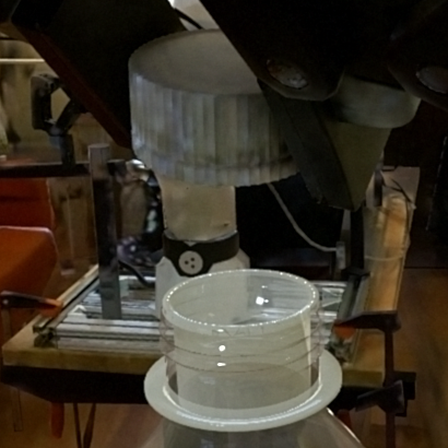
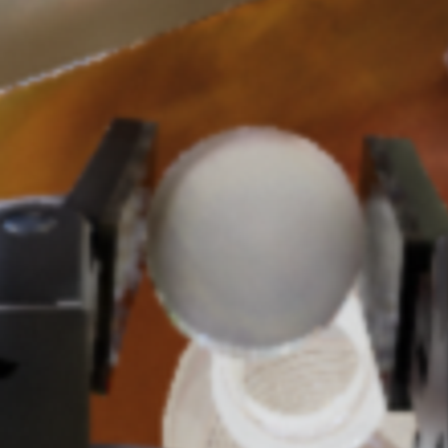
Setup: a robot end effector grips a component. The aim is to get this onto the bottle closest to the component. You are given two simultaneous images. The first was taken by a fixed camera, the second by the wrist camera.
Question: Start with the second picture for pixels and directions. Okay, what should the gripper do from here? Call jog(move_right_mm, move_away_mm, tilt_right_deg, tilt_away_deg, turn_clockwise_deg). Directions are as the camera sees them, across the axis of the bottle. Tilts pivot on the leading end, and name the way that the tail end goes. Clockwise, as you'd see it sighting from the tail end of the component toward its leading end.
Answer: jog(2.9, -6.7, -4, 15, 0)

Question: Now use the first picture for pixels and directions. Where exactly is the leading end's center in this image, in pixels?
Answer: (229, 142)

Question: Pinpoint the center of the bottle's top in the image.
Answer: (241, 295)

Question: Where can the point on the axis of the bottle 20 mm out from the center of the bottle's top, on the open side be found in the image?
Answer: (238, 174)

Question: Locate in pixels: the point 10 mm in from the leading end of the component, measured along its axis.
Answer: (228, 85)

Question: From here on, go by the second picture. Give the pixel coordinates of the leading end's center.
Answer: (253, 251)

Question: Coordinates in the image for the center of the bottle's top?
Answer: (294, 342)

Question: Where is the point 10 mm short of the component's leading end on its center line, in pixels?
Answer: (254, 237)

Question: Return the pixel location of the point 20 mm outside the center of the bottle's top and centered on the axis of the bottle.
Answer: (285, 297)

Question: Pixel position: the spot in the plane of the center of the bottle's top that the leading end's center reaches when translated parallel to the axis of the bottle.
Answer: (268, 308)

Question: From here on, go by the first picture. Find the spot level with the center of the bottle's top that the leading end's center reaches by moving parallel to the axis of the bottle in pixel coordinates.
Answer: (233, 280)

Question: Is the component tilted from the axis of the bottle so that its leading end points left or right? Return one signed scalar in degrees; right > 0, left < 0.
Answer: -1

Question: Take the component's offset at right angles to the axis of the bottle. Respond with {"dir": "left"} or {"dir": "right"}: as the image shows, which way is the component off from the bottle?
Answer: {"dir": "left"}
